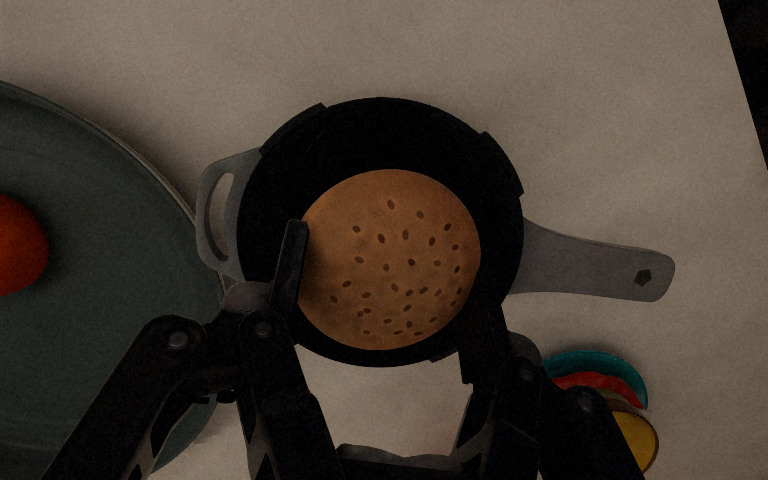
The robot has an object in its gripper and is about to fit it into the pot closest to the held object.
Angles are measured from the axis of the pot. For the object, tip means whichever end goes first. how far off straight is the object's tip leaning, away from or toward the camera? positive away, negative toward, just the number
-3°
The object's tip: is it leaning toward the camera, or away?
toward
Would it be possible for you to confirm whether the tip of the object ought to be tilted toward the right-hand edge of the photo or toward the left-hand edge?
It ought to be tilted toward the right-hand edge.
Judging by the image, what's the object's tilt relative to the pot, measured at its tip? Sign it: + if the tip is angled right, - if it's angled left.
-4°
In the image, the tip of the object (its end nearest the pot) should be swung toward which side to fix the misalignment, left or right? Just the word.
right
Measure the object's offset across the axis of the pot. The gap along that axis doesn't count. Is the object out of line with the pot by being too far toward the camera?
Yes
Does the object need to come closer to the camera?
No.
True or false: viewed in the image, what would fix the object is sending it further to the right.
False
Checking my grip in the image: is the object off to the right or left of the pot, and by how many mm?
Right, 0.8 mm
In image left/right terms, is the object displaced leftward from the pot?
No
